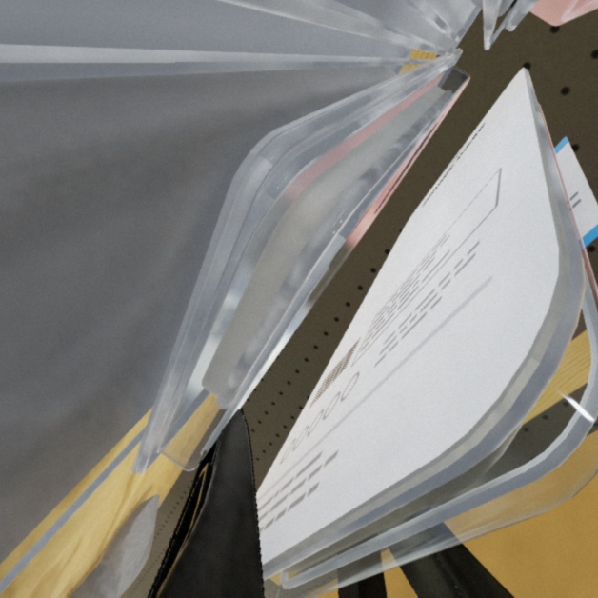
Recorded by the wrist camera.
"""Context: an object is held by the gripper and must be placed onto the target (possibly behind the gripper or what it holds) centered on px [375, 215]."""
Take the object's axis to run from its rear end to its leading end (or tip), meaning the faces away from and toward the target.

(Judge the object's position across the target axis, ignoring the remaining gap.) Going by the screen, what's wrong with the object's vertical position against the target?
It's high
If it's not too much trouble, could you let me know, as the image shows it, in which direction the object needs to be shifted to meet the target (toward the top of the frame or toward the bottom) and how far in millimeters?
Toward the bottom of the frame, 5.1 mm
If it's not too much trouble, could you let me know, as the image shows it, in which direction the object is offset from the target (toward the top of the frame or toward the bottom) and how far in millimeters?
Toward the top of the frame, 5.1 mm
